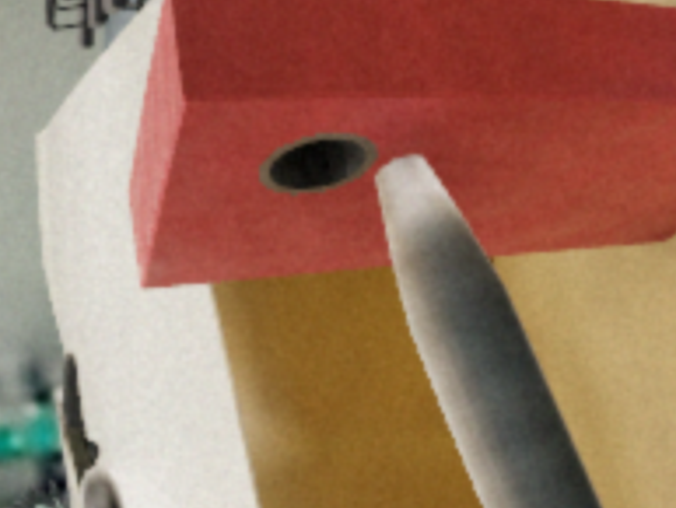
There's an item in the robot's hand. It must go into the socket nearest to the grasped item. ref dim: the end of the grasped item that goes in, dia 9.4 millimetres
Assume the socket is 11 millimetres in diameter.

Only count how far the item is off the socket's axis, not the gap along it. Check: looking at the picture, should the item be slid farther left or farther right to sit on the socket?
Farther left
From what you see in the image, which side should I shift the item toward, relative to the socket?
The left
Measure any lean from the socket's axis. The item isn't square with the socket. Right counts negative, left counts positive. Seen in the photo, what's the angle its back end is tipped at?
-7°
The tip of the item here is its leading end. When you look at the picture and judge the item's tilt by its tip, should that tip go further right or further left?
The tip should go further right.
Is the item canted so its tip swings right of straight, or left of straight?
Left
